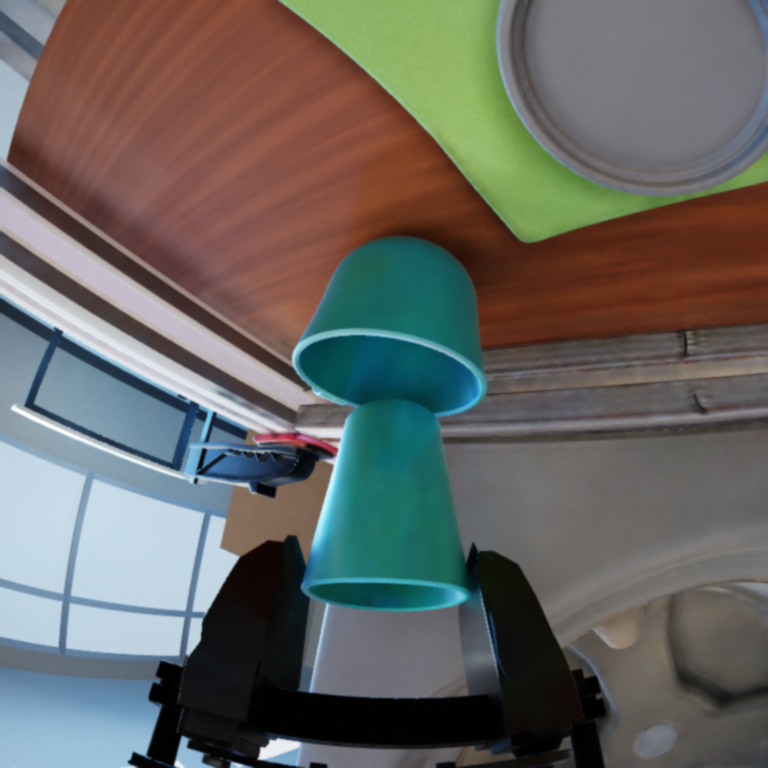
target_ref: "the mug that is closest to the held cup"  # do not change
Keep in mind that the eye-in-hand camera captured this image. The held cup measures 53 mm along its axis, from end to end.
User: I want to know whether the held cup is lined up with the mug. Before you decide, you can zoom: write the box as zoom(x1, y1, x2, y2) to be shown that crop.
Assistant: zoom(130, 200, 530, 600)
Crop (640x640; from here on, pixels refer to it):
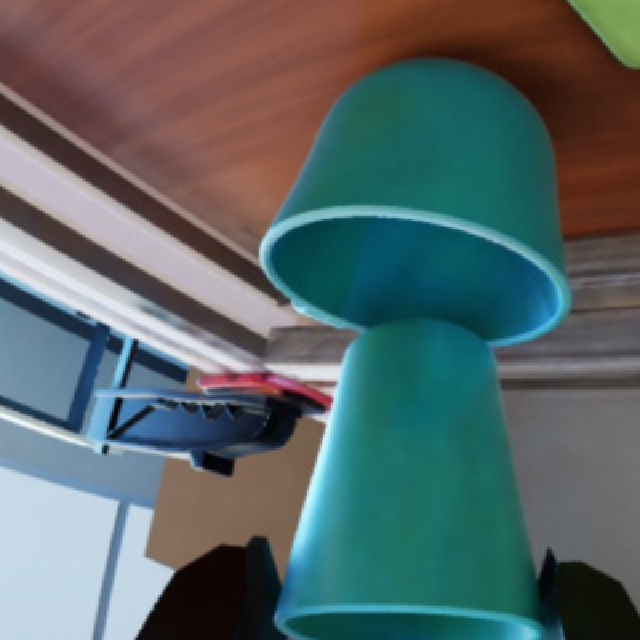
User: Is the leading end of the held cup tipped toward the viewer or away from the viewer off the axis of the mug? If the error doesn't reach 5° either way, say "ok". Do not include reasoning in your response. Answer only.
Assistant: away
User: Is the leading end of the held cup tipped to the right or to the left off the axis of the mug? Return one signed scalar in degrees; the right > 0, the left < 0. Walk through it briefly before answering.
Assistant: Leading end at (420, 364)
50 mm back along its center line: (409, 620)
If it were straight, that would be at (374, 620)
The difference has a component of 30.1 px to the right
At about 5.91 px/mm, that's 30.1 / 5.91 = 5.1 mm
Its rear end leans asin(5.1 / 50) = 6° that way, so its leading end points to the left
Answer: -6
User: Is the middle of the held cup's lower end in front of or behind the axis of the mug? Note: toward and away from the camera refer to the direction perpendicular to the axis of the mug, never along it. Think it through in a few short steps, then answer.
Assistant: Leading end at (420, 364), mug at (412, 294)
Gap along the axis ≈ 9.7 mm
Pushed straight in, it lands at (427, 319)
Its miss has a component of 21.4 px away from the viewer
Scale that way ≈ 1.91 px/mm
Offset = 21.4 / 1.91 = 11.2 mm
Answer: behind
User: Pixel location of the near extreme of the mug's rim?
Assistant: (421, 222)
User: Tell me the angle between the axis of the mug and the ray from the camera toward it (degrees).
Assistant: 67
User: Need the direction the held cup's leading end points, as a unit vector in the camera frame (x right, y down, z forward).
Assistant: [0.04, -0.74, 0.67]
